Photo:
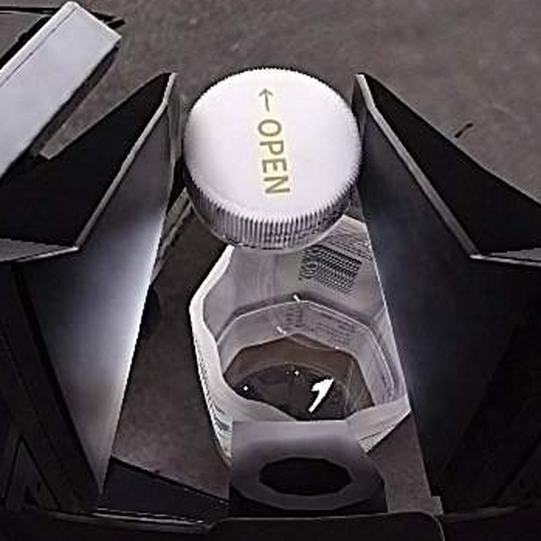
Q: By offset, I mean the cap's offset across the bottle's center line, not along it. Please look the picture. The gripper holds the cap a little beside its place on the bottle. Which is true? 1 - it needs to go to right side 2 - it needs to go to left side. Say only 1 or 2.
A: 1
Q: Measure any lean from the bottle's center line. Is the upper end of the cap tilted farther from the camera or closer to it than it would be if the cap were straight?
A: closer
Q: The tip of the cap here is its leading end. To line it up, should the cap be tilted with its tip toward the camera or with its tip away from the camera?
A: Tilt it 4° with its tip toward the camera.
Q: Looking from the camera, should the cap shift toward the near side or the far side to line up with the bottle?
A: Near side
